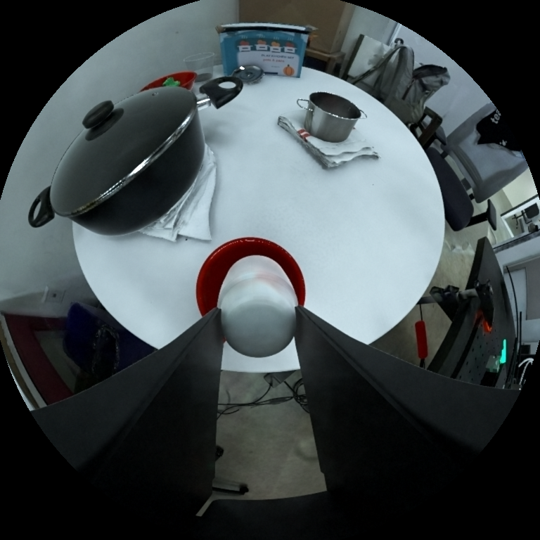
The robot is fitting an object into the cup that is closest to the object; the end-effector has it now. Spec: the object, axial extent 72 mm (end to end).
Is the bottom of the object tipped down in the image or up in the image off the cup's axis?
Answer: up
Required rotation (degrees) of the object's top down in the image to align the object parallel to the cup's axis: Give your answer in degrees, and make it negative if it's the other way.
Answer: -26.6
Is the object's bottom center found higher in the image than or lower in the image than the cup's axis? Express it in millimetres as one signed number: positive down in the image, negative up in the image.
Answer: -1
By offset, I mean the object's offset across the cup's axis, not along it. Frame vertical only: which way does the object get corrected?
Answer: Toward the bottom
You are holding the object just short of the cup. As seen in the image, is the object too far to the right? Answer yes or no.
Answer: Yes
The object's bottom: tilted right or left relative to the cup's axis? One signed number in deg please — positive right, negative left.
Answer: -1.5
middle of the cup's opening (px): (250, 289)
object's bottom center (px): (256, 285)
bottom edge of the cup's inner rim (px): (250, 341)
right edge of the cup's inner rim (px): (301, 290)
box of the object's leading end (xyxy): [225, 255, 286, 313]
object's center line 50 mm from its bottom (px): (258, 320)
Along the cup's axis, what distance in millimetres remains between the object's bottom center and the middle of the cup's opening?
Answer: Can't tell exactly from nearly end-on: probably 6 to 23 mm. A side view would help.
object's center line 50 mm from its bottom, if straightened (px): (256, 272)
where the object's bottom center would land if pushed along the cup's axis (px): (256, 288)
